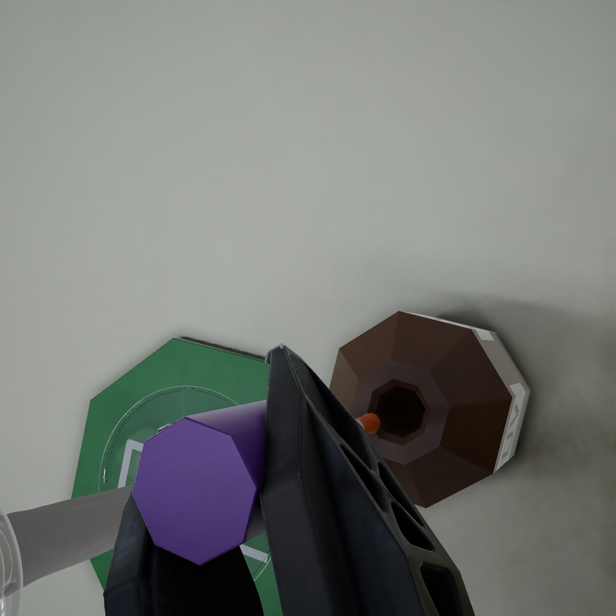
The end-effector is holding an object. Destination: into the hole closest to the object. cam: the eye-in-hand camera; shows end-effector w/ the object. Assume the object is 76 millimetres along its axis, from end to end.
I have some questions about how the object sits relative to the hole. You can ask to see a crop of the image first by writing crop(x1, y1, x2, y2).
crop(290, 320, 460, 490)
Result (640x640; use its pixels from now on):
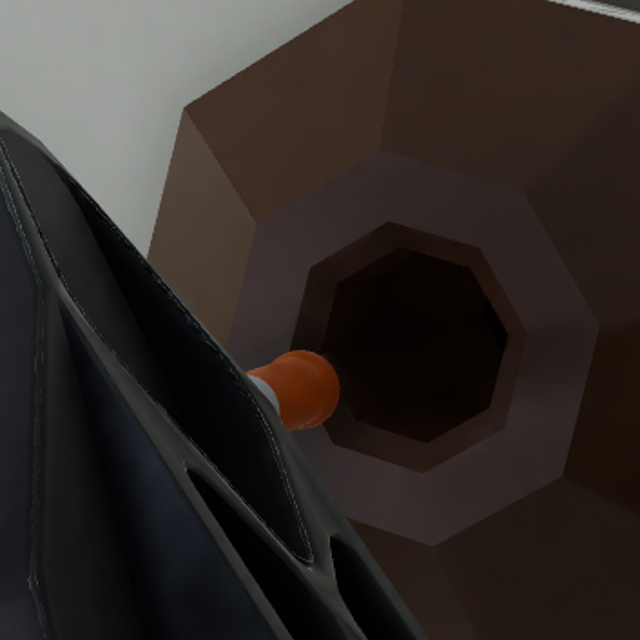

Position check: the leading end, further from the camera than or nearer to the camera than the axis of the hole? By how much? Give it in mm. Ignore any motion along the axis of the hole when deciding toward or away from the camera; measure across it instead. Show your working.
Leading end at x=313, y=384, hole at x=405, y=346
Gap along the axis ≈ 2.9 mm
Pushed straight in, it lands at x=328, y=380
Its miss has a component of 83.8 px further from the camera
Scale that way ≈ 15.74 px/mm
Offset = 83.8 / 15.74 = 5.3 mm
Final answer: Further, 5.3 mm

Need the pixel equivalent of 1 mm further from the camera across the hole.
15.9

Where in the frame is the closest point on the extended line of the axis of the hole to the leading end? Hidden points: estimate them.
x=391, y=350
